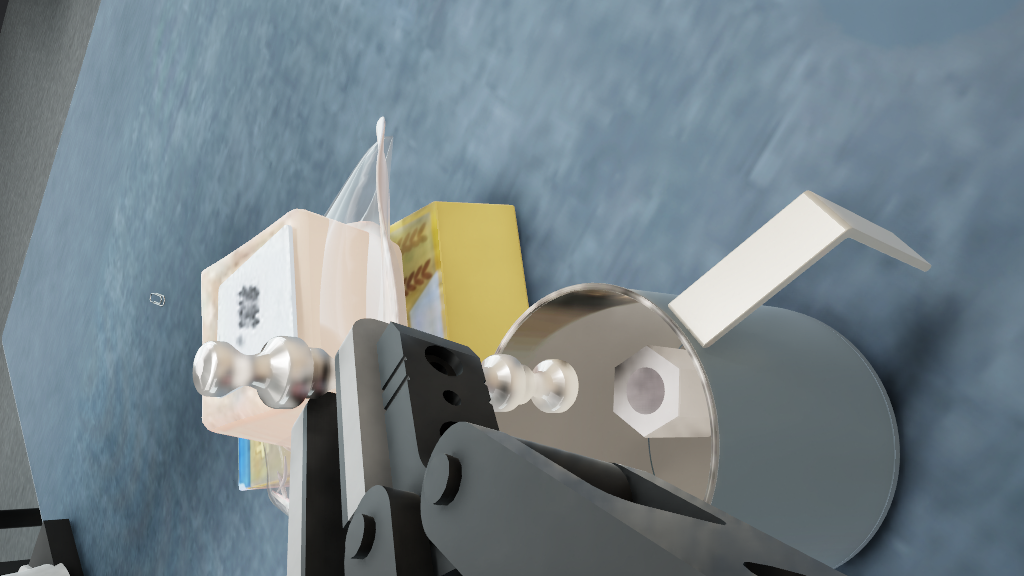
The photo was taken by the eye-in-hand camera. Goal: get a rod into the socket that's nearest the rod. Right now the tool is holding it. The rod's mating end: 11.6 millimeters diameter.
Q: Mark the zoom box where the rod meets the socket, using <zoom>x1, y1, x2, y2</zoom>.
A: <zoom>430, 190, 750, 510</zoom>
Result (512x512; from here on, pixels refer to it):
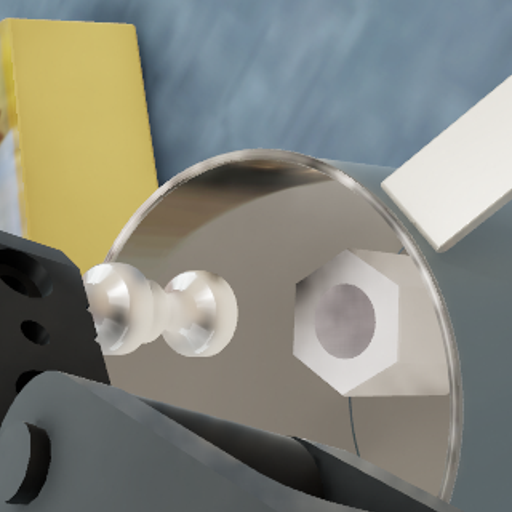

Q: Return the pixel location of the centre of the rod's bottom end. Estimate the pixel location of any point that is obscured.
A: (208, 314)

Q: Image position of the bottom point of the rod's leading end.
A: (206, 356)

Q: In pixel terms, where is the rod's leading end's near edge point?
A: (241, 316)

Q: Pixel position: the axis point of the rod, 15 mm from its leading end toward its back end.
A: (130, 310)

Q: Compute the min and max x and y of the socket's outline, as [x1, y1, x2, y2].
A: [314, 283, 375, 358]

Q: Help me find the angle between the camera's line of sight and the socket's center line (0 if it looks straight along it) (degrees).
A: 36

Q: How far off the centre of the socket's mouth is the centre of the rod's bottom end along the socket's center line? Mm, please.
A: 44.3 mm

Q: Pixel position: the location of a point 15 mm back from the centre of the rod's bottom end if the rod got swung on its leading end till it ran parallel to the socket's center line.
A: (130, 309)

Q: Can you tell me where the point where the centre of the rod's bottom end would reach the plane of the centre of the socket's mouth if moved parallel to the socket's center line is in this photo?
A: (391, 324)

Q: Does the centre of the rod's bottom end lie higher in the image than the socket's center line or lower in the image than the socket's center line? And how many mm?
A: 0.1 mm lower

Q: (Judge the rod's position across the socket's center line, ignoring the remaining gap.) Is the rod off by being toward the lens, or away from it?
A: Toward the lens, 9.3 mm.

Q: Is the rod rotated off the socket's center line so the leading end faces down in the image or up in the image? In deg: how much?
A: 0 deg

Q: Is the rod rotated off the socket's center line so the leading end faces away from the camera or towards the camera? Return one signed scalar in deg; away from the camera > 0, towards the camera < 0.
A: 0
